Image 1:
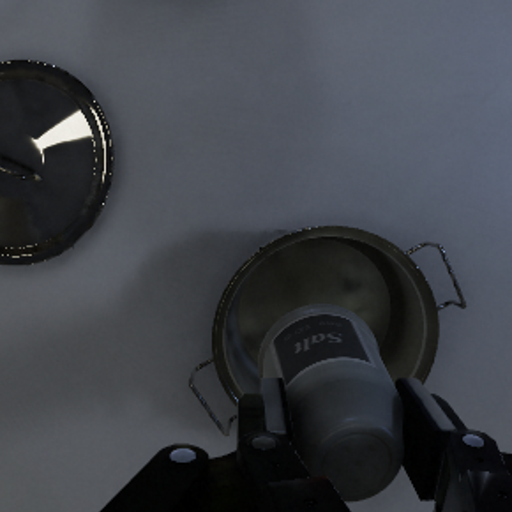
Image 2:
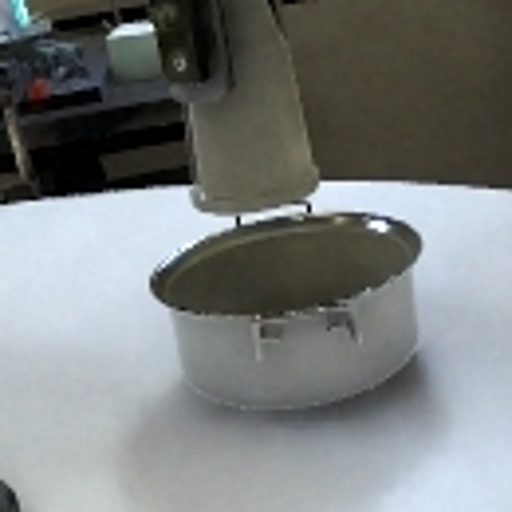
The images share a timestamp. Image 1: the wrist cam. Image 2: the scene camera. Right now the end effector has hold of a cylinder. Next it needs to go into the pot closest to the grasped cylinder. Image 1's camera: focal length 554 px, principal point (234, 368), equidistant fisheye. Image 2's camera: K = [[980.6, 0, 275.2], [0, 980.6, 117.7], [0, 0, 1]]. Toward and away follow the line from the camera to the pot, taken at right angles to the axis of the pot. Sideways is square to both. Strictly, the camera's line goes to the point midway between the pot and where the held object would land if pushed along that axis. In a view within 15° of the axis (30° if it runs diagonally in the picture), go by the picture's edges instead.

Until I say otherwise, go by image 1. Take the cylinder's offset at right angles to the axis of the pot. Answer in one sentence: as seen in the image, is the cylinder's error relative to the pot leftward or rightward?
Its error is leftward.
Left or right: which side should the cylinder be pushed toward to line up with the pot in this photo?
right
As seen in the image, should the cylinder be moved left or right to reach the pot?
Right
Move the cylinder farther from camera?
Yes
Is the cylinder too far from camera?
No
